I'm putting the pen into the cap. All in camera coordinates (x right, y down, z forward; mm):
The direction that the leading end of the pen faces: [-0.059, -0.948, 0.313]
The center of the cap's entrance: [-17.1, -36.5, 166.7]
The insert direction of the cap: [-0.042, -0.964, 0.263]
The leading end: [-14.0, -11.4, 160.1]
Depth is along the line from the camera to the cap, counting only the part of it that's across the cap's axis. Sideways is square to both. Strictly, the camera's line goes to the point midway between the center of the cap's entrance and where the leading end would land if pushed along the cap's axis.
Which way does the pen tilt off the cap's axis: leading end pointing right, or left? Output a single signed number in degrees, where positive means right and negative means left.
-1
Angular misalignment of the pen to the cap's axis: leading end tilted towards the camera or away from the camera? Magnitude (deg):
Away, 3 deg
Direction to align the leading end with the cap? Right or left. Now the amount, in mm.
Left, 2.0 mm
